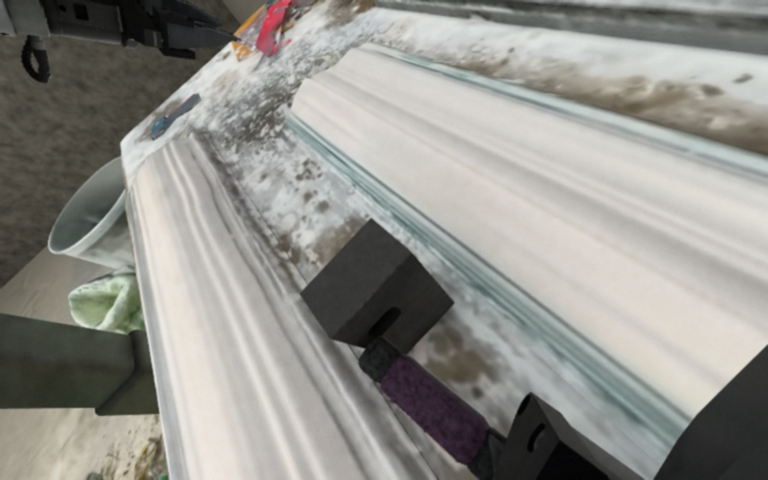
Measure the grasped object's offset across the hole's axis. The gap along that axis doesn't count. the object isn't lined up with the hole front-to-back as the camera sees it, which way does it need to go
forward, toward the camera

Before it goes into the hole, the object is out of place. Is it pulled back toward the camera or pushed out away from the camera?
Pushed out

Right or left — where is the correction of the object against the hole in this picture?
Right

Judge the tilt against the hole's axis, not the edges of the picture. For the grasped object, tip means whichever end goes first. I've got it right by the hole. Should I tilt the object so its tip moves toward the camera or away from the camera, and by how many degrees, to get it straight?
Tip away from the camera, 8°

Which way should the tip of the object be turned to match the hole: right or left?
Right

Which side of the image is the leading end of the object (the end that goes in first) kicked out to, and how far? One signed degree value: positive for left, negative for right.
10°
